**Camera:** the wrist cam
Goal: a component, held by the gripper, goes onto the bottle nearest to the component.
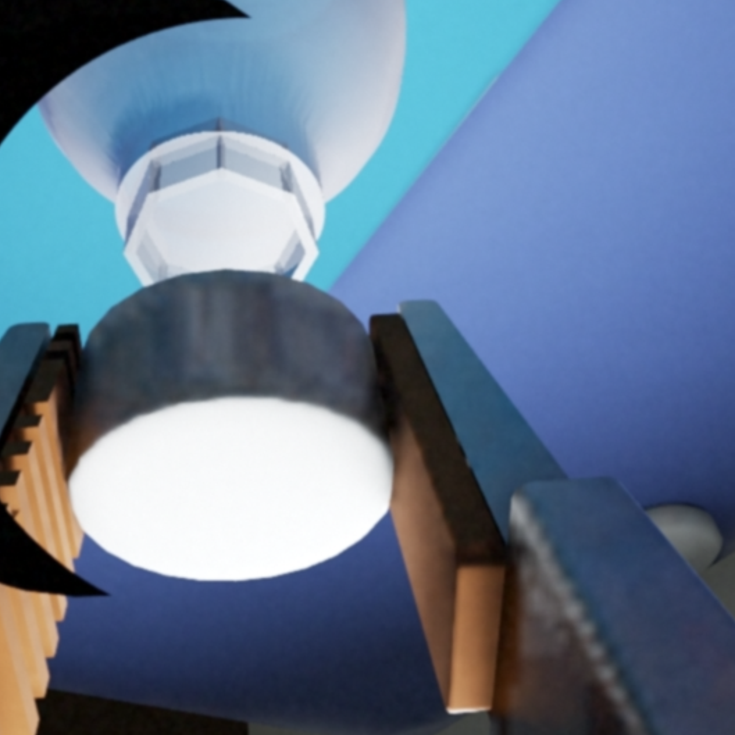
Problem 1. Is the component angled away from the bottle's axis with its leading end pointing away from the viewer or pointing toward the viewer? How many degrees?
toward, 3 degrees
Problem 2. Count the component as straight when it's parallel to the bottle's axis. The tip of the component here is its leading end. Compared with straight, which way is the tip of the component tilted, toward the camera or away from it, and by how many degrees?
Toward the camera, 3°
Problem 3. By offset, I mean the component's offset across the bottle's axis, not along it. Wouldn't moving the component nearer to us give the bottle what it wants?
No
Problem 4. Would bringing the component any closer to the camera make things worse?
Yes
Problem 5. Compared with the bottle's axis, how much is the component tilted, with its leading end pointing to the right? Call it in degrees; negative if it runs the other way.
0
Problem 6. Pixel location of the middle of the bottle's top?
[222, 253]
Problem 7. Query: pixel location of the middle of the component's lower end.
[229, 372]
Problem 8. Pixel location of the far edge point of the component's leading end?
[231, 458]
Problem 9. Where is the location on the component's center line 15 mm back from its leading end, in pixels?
[233, 495]
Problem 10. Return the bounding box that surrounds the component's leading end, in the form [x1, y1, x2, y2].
[80, 260, 374, 458]
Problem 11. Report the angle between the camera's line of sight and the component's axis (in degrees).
48 degrees
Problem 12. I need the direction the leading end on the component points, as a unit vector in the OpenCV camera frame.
[-0.08, -0.75, 0.65]
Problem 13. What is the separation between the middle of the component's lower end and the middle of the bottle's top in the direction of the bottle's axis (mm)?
26 mm
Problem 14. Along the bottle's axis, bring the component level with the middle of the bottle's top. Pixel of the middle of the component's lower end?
[225, 219]
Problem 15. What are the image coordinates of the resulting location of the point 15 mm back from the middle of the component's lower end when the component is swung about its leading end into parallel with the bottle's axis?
[232, 490]
